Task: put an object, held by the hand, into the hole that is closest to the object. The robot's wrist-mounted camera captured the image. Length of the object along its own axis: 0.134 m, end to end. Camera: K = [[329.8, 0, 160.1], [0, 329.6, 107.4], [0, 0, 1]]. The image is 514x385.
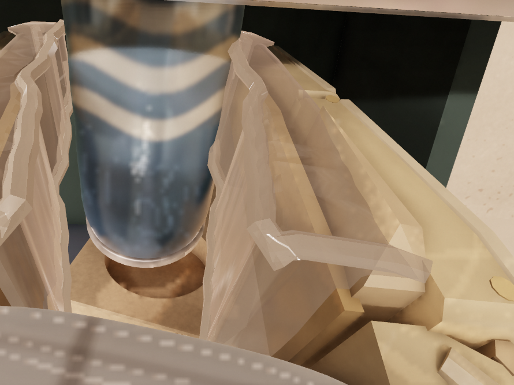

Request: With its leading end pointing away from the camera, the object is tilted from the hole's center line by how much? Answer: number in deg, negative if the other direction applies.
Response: 14
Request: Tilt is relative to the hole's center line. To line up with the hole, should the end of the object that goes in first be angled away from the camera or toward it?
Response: toward
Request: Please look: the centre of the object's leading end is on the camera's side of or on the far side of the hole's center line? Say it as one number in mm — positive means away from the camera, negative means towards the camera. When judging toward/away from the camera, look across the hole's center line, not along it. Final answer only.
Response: -16.5
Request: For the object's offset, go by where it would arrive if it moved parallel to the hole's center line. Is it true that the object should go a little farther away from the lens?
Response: Yes
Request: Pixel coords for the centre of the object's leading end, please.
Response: (146, 214)
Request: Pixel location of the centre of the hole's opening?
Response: (159, 253)
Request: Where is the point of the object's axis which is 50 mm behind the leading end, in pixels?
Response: (149, 117)
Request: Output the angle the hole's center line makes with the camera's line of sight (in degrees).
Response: 50 degrees
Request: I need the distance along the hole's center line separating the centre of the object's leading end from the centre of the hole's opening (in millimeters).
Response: 34.1 mm
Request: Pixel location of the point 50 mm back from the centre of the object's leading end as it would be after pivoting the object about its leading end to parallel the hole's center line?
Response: (150, 104)
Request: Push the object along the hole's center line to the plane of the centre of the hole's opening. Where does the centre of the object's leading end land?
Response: (143, 277)
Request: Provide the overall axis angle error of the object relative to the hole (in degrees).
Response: 14 degrees
